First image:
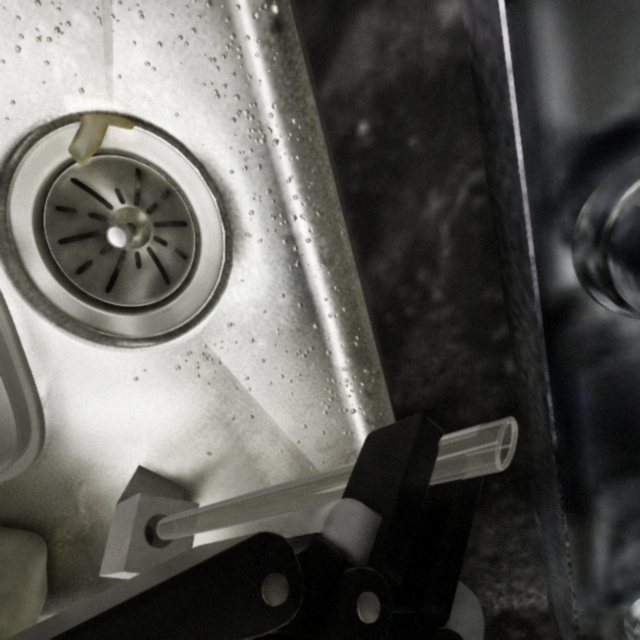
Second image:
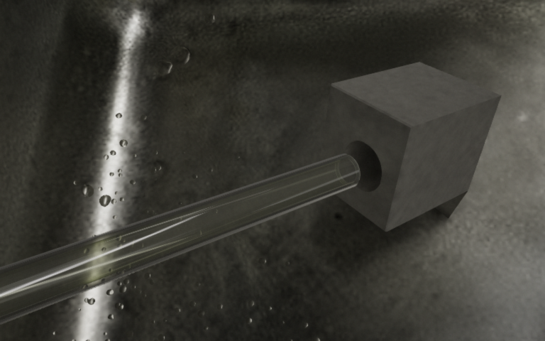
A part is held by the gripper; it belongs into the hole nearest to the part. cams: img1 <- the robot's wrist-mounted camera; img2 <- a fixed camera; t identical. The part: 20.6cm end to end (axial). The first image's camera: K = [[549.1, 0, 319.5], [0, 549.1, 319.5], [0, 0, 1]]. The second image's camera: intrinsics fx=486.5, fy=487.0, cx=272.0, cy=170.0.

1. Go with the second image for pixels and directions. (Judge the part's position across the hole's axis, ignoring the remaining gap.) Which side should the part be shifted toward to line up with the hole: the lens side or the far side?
the lens side
